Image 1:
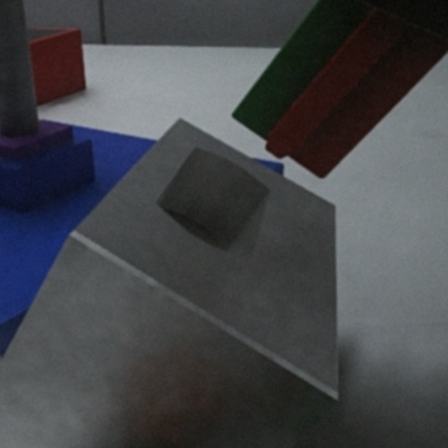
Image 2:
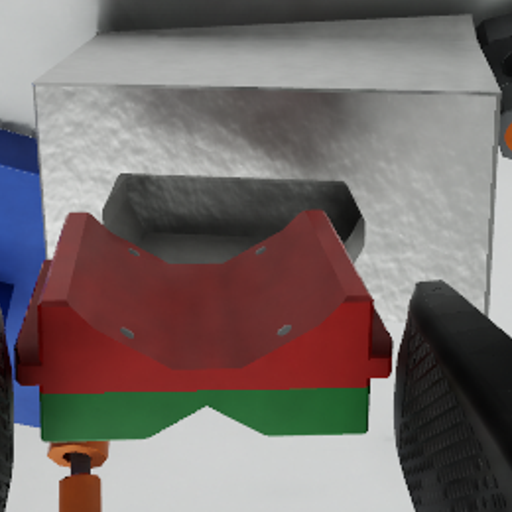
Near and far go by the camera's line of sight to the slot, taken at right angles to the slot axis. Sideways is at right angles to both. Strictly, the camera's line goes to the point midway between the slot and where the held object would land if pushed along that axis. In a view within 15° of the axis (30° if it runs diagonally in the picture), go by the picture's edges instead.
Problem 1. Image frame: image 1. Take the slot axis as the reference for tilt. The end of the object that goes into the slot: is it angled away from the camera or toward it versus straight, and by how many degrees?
Away from the camera, 13°
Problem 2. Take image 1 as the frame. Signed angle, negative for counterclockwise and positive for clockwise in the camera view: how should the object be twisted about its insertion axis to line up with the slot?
-2°
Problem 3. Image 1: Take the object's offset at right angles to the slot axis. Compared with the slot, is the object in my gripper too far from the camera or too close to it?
It's too far from the camera.
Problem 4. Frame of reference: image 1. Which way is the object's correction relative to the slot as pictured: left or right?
Left
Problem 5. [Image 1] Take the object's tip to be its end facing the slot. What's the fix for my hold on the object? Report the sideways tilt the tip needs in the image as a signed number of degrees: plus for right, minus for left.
6°
